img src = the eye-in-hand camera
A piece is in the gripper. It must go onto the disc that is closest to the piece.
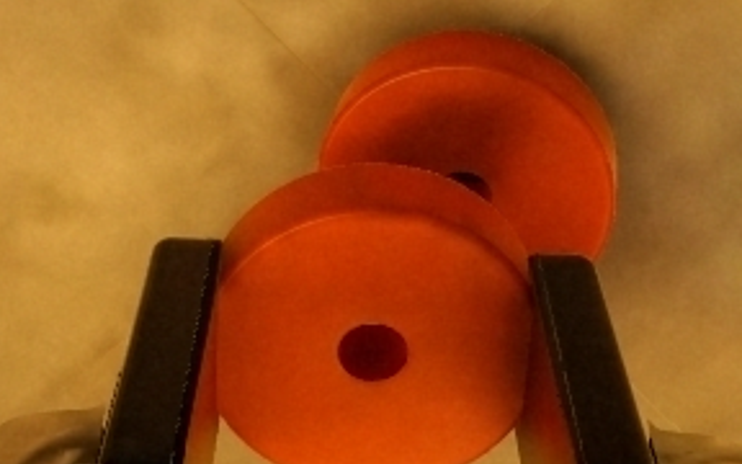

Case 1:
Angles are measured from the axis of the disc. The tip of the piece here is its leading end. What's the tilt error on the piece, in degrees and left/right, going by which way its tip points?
10° left
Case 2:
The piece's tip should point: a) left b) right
b
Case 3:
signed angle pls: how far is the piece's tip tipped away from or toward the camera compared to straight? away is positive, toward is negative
+2°
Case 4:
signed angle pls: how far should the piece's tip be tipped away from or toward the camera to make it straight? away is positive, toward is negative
-2°
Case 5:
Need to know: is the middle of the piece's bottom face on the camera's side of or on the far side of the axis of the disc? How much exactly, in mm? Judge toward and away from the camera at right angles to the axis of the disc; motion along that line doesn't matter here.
far side, 4.0 mm
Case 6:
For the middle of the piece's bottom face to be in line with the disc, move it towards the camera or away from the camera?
towards
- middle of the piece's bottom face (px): (372, 300)
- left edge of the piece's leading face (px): (209, 275)
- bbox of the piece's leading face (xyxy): [208, 159, 535, 429]
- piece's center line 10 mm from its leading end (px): (372, 357)
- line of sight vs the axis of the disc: 32°
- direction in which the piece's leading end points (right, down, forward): [-0.01, -0.42, 0.91]
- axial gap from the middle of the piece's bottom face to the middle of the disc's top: 18.6 mm
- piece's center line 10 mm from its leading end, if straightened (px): (356, 357)
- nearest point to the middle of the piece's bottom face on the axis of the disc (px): (444, 288)
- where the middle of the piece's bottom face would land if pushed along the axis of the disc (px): (397, 211)
